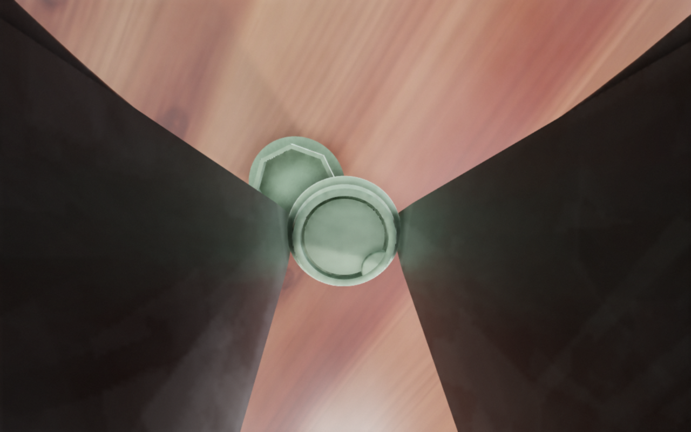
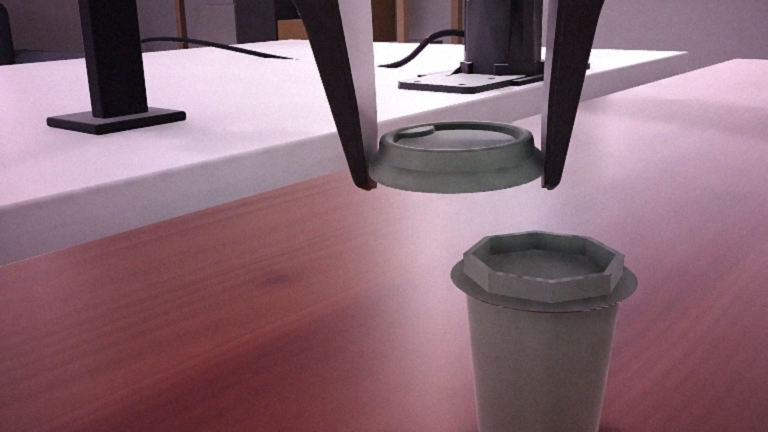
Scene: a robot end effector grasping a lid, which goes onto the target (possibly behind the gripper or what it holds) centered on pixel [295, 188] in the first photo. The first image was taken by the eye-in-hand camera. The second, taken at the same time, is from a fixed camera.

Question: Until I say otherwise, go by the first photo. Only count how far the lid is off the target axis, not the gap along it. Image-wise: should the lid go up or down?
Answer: Up

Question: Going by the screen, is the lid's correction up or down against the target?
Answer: The correction is up on the screen.

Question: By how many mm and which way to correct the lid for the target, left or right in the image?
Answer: 17.3 mm left

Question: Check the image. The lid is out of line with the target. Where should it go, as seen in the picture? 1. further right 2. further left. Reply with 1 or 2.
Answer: 2
